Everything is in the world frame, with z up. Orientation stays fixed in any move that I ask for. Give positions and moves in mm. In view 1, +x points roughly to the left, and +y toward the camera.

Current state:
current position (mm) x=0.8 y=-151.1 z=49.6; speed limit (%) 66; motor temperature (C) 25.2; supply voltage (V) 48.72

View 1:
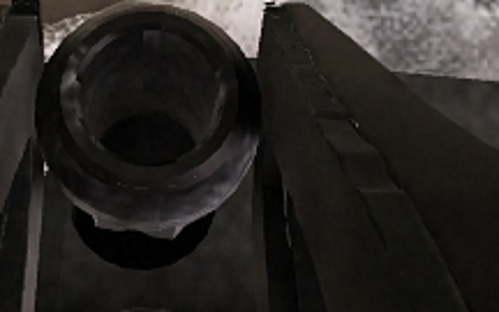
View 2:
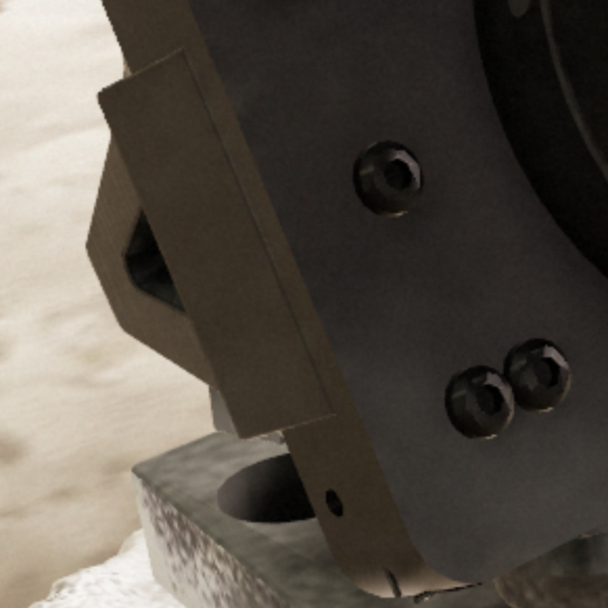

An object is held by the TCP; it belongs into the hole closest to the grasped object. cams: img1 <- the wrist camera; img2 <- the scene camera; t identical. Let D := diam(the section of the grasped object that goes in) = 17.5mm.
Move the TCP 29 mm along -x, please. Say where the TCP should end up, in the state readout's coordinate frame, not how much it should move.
x=-28.2 y=-151.1 z=49.6
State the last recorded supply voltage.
48.72 V
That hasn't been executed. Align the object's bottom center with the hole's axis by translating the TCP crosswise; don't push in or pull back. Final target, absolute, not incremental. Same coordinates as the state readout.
x=1.0 y=-151.1 z=49.6
